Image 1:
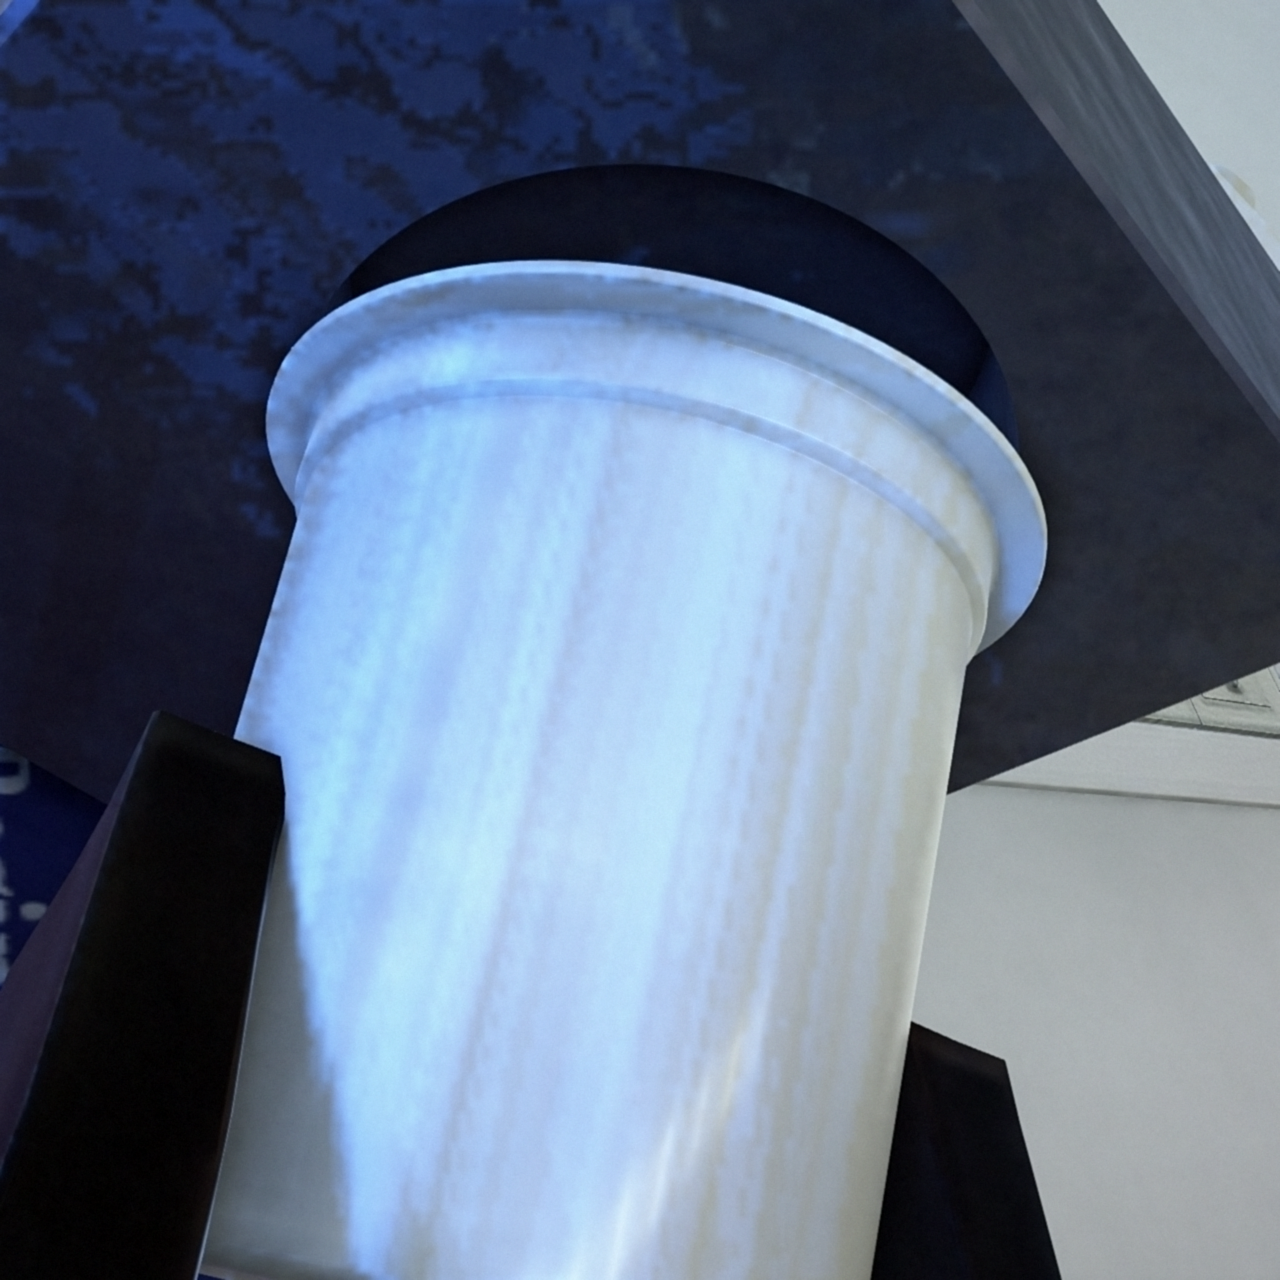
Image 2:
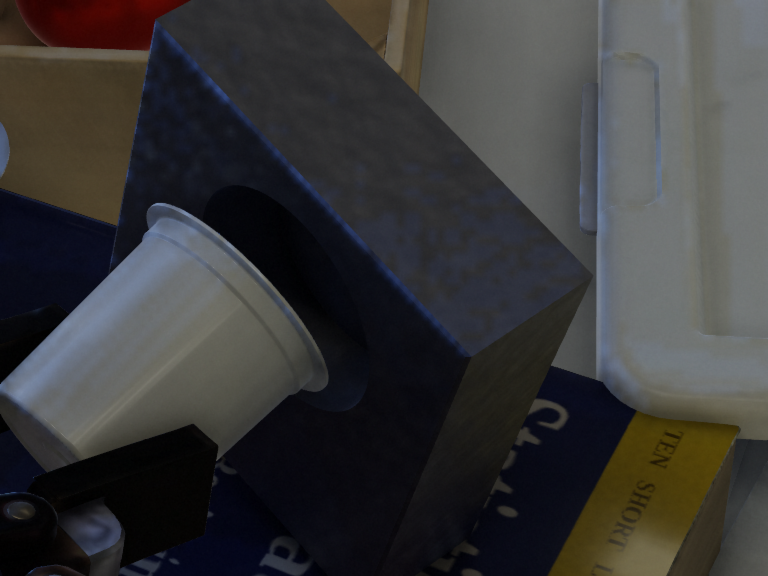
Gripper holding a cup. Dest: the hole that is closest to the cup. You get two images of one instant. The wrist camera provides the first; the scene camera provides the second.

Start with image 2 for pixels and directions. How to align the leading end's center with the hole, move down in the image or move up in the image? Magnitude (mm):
5 mm down
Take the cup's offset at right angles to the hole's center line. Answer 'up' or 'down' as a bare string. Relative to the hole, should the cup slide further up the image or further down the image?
down
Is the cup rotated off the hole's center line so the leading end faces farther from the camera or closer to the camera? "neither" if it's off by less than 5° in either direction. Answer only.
closer
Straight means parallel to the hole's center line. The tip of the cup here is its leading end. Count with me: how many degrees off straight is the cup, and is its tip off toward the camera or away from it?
11.4 degrees, toward the camera.
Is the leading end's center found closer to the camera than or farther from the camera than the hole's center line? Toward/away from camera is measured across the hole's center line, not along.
closer
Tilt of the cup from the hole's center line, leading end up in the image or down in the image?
up
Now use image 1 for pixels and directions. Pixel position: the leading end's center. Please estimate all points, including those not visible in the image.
[648, 520]
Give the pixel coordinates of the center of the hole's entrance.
[648, 485]
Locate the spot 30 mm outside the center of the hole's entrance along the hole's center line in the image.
[604, 850]
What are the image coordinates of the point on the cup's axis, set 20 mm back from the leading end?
[579, 820]
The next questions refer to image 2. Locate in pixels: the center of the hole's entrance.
[283, 300]
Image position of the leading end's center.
[238, 296]
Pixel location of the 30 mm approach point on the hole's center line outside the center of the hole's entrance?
[162, 375]
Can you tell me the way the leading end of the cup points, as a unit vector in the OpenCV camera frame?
[0.68, -0.67, 0.30]
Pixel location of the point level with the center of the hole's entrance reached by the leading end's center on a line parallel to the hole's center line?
[274, 274]
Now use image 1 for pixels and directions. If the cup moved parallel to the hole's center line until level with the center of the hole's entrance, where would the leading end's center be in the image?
[659, 424]
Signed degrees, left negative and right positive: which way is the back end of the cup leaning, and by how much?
-5.3°
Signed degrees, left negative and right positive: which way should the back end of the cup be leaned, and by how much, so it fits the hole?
+5.3°
